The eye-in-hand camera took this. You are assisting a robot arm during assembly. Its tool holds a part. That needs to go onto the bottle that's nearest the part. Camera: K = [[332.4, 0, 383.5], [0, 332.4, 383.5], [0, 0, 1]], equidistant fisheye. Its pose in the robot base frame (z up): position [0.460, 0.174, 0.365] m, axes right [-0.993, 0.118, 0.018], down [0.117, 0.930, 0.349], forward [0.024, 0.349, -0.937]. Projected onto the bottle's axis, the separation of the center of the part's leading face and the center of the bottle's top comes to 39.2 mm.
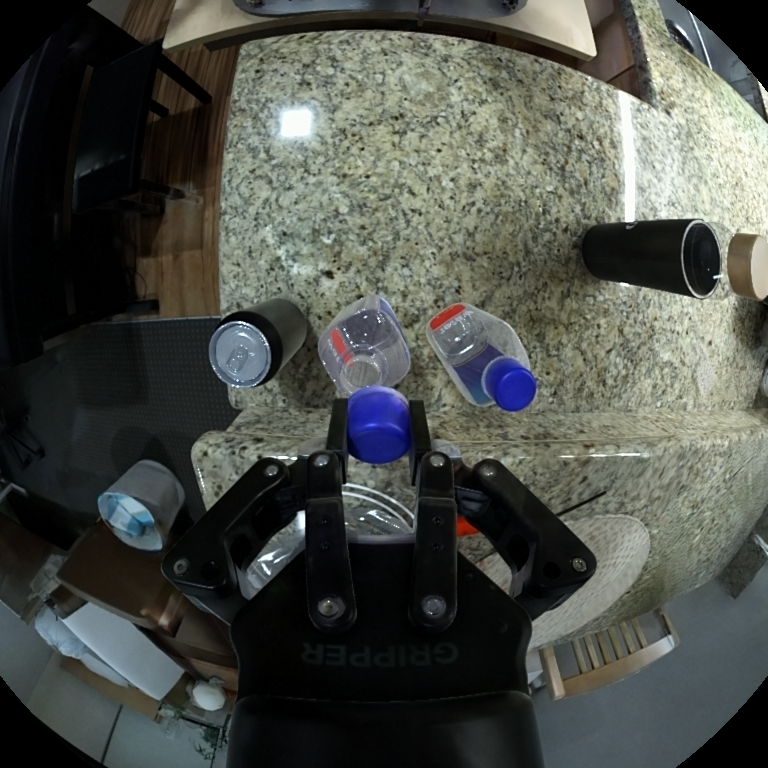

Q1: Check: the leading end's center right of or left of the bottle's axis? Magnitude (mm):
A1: right, 9.8 mm
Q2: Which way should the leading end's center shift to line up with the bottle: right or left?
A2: left
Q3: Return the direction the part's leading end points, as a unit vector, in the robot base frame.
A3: [-0.04, -0.37, -0.93]
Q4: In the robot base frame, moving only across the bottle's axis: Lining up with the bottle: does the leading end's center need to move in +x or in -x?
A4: +x
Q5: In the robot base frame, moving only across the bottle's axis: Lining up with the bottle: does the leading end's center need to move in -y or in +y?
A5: -y
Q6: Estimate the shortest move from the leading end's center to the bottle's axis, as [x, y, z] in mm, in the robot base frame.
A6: [9.5, -2.7, 0.0]
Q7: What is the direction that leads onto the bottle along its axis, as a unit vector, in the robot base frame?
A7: [0.00, 0.00, -1.00]
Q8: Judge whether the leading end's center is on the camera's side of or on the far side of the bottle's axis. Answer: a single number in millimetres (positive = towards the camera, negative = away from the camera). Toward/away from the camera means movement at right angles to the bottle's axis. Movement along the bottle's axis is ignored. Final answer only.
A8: -0.7
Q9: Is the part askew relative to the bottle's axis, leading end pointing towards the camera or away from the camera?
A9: towards
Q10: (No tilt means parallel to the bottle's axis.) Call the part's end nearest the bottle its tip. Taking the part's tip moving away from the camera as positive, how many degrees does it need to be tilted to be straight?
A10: 22°
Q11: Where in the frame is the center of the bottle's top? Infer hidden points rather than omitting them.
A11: (360, 378)
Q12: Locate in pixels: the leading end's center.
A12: (377, 409)
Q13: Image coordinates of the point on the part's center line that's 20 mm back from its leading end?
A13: (377, 441)
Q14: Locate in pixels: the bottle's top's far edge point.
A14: (359, 398)
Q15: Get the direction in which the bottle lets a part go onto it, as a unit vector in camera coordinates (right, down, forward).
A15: [-0.02, -0.35, 0.94]
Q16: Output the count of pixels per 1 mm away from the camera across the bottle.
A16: 1.6
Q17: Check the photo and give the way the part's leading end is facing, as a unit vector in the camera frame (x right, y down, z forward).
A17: [-0.02, -0.67, 0.74]
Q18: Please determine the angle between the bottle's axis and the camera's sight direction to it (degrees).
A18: 20°
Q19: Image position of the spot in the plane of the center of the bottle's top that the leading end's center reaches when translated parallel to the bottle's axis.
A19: (377, 381)
